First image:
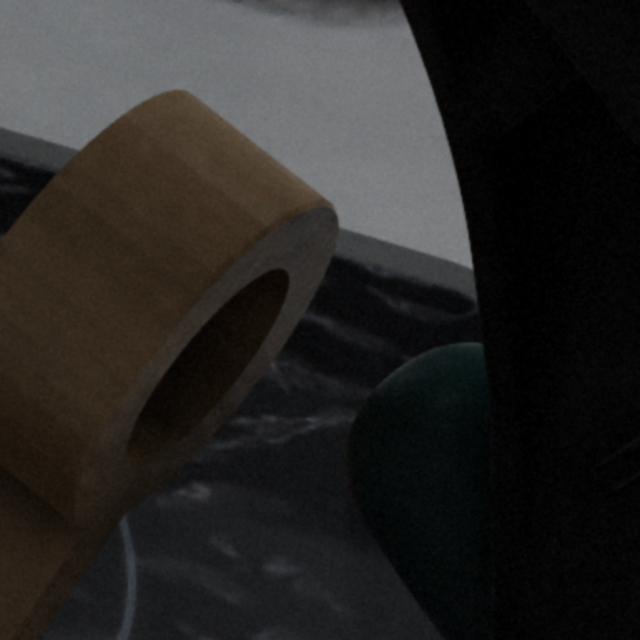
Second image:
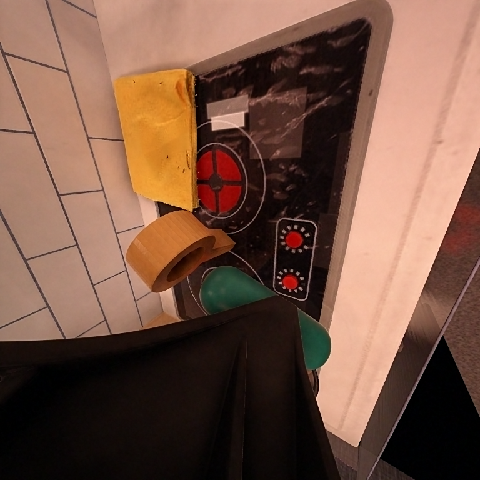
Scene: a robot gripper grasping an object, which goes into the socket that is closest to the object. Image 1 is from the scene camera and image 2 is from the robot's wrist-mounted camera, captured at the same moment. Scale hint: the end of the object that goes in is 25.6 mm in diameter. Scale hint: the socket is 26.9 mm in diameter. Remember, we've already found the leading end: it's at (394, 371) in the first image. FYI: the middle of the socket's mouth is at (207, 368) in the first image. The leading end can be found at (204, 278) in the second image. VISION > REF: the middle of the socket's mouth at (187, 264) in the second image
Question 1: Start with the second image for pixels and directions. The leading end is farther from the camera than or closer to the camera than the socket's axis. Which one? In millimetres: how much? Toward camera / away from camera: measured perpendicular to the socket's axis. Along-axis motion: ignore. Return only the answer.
Closer, 13.0 mm
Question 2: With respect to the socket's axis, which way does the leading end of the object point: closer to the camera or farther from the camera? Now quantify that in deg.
Closer, 11 degrees
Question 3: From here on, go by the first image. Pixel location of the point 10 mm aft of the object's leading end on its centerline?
(451, 445)
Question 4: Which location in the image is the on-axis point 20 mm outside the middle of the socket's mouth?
(350, 482)
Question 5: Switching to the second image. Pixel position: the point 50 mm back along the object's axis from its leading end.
(289, 331)
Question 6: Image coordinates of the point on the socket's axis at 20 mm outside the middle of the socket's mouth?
(211, 290)
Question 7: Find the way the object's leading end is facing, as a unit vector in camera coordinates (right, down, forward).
[-0.84, -0.55, -0.06]
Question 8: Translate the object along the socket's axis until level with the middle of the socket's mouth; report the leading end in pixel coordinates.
(184, 256)
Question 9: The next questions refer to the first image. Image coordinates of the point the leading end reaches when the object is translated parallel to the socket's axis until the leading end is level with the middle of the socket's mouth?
(286, 286)
